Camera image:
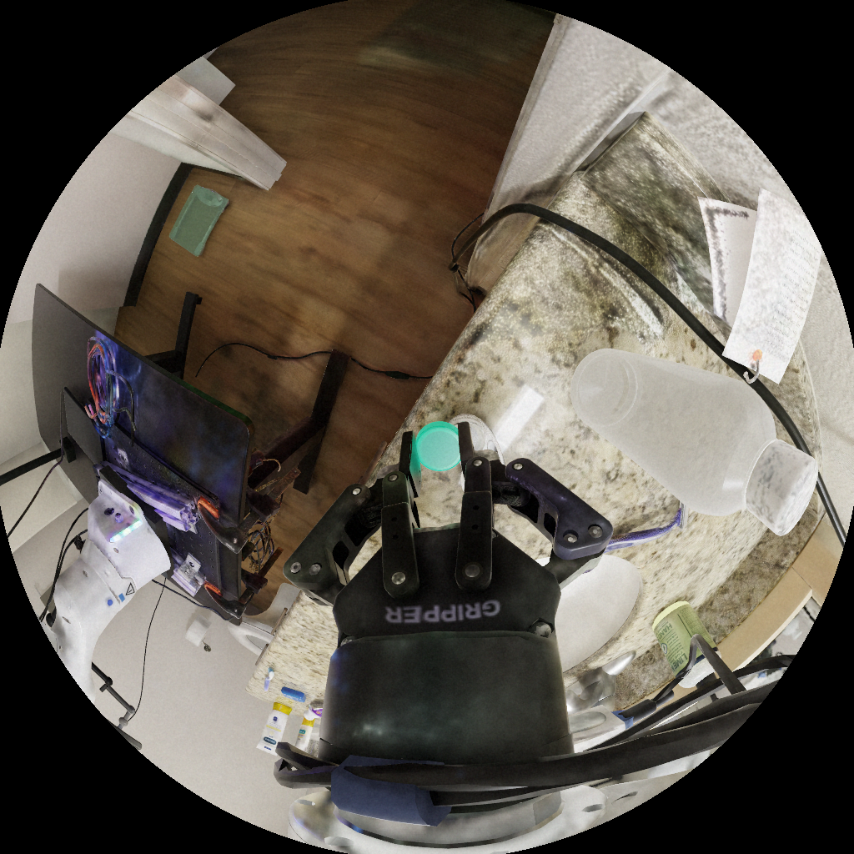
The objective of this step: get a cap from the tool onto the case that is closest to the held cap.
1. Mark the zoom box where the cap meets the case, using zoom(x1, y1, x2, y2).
zoom(350, 370, 490, 510)
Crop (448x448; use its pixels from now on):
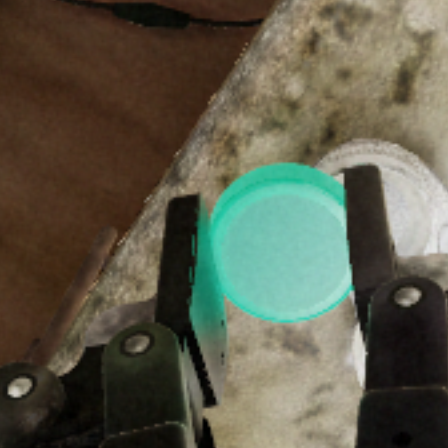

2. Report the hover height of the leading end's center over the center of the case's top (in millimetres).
4.6 mm

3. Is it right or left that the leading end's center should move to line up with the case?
right

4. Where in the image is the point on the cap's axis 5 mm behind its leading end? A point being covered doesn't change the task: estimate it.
(286, 247)

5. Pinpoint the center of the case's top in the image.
(369, 226)

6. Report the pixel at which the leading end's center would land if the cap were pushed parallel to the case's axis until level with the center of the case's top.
(287, 228)

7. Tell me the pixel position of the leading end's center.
(286, 237)

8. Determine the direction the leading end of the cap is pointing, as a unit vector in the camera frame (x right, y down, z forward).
[0.06, -0.33, 0.94]
